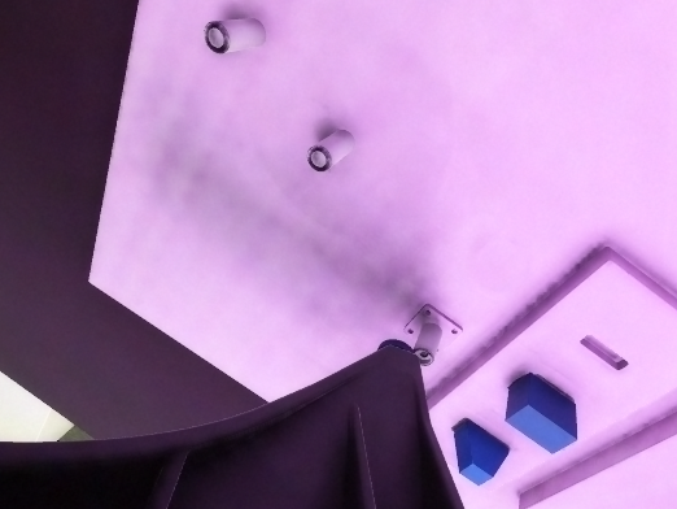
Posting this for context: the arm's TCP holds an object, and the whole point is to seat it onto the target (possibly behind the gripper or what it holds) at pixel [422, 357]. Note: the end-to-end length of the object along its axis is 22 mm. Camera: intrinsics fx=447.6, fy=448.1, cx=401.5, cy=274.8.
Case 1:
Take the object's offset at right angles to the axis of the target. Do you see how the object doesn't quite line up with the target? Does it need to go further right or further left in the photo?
It needs to go further right.
